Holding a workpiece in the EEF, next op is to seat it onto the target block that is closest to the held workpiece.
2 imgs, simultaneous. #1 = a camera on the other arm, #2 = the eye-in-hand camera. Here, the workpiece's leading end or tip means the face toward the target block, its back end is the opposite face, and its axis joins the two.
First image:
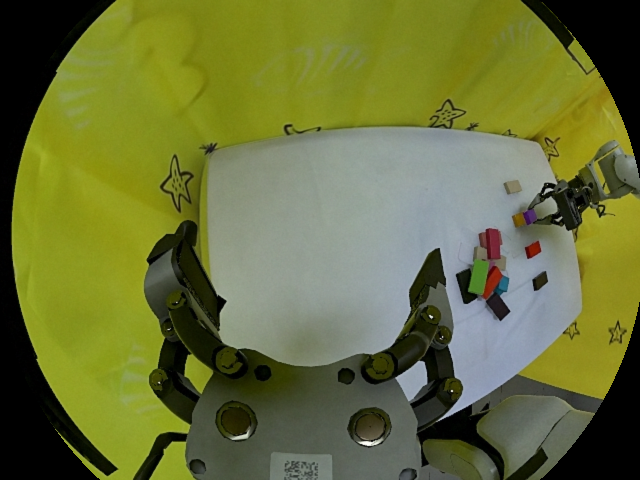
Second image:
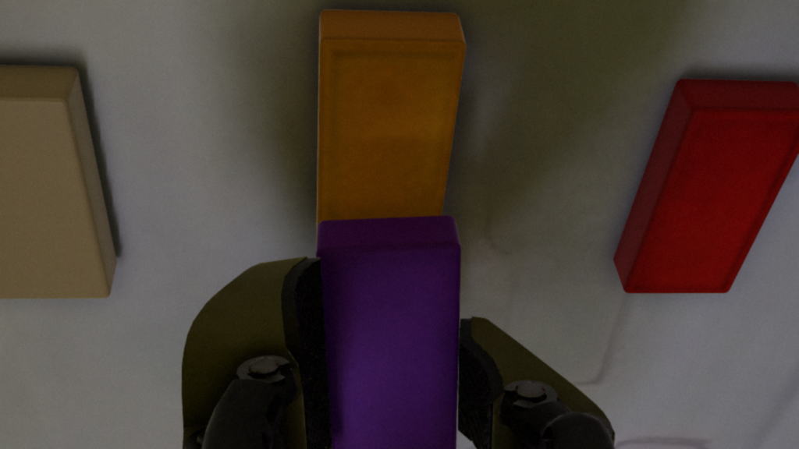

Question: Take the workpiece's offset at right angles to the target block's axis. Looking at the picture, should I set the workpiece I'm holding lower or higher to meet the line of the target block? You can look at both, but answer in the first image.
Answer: higher

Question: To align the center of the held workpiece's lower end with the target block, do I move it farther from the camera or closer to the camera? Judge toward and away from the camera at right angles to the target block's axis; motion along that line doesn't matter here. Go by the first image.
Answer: Farther

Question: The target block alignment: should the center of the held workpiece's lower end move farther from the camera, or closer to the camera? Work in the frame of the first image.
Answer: Farther

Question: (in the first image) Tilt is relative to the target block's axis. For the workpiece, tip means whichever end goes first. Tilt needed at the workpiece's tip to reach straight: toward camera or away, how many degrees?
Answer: Away, 12.5°

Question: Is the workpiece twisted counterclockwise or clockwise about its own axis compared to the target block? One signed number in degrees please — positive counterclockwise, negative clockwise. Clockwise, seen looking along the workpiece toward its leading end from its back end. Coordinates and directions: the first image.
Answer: 4.2

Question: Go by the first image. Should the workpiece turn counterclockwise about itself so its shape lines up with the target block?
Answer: No

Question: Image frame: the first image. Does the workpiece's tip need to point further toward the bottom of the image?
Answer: No

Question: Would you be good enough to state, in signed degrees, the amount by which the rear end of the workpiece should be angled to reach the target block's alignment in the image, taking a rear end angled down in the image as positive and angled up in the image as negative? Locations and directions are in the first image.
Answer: +2.1°
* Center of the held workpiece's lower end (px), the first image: (528, 216)
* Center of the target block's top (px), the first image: (525, 217)
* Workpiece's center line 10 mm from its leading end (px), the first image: (531, 215)
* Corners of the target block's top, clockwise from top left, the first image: (514, 214), (531, 208), (535, 219), (518, 226)
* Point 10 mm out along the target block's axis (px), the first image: (528, 215)
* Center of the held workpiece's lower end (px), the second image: (389, 327)
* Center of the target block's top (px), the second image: (380, 210)
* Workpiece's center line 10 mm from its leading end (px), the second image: (391, 355)
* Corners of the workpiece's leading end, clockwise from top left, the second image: (316, 218), (455, 213), (450, 420), (332, 426)
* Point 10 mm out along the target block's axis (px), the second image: (383, 240)
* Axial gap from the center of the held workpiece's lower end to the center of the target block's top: 19.4 mm
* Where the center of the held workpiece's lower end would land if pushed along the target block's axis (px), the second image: (383, 266)
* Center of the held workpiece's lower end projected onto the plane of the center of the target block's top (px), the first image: (522, 219)

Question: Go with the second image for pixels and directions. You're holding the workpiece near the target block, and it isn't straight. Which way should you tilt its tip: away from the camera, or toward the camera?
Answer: toward
